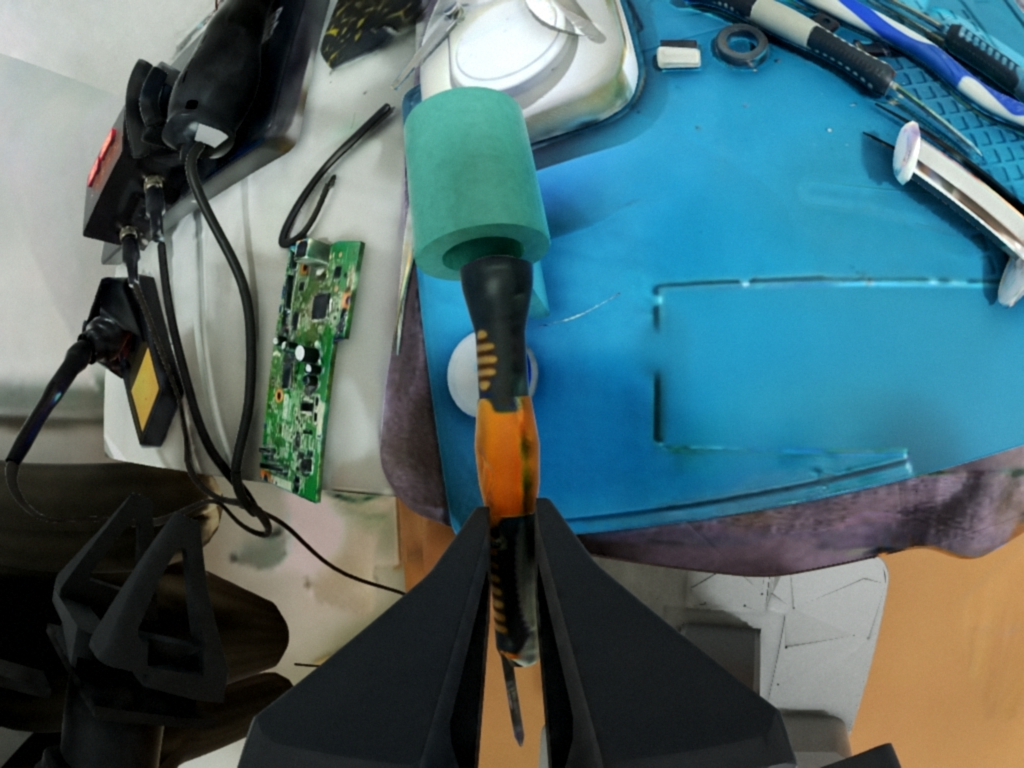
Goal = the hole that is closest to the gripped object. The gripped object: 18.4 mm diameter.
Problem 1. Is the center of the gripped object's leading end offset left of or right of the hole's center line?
Right
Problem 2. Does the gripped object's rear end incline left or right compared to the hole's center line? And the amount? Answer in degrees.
Left, 5°
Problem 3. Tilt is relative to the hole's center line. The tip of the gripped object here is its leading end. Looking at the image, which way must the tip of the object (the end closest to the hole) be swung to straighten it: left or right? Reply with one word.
left
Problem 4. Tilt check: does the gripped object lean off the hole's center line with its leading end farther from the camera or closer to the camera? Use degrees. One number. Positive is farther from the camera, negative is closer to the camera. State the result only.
-6
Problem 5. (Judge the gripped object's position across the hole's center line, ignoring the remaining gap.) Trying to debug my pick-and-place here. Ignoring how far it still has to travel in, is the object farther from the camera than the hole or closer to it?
Closer
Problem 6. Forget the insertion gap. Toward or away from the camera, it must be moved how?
Away from the camera
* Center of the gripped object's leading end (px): (496, 261)
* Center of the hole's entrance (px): (483, 255)
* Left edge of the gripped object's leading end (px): (462, 263)
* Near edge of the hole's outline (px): (480, 237)
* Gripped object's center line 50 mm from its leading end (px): (508, 466)
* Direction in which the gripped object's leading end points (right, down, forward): [-0.06, -1.00, 0.04]
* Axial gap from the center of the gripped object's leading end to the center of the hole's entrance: 2.7 mm
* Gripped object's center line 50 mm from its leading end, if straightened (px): (528, 466)
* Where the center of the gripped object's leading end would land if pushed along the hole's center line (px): (494, 251)
